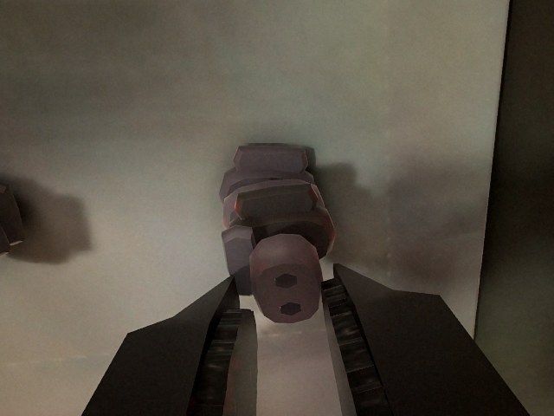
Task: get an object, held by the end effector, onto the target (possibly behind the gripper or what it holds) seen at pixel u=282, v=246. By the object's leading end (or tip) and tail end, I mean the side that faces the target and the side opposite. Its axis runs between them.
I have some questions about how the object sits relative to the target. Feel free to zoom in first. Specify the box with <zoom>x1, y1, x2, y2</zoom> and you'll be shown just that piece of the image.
<zoom>200, 160, 390, 350</zoom>
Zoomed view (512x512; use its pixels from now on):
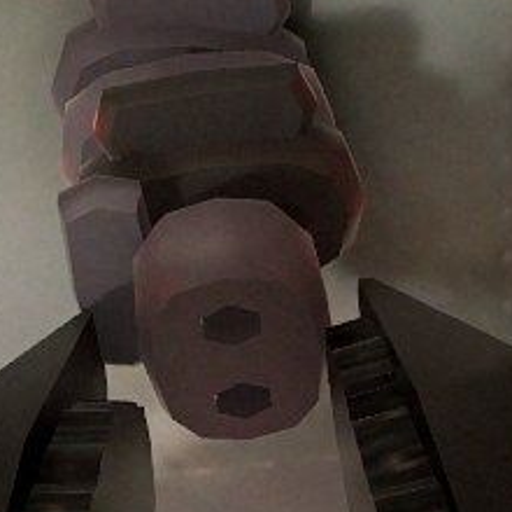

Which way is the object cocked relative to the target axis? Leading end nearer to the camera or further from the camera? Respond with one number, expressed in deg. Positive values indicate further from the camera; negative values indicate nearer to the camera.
-13

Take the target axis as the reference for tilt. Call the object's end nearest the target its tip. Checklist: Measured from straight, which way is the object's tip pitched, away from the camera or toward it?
The tip is pitched 13° toward the camera.

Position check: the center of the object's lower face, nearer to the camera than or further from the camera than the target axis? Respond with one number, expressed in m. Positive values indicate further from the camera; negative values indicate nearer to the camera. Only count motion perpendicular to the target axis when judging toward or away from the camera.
0.003

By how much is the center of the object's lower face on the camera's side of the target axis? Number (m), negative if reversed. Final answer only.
-0.003

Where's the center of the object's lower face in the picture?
(229, 284)

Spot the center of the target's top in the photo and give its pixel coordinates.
(221, 232)

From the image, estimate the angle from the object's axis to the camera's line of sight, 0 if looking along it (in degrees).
51°

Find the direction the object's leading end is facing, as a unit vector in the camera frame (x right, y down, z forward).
[-0.07, -0.70, 0.71]

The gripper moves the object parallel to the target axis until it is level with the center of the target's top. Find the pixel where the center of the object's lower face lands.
(227, 263)

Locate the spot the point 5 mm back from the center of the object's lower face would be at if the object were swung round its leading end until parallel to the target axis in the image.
(234, 328)
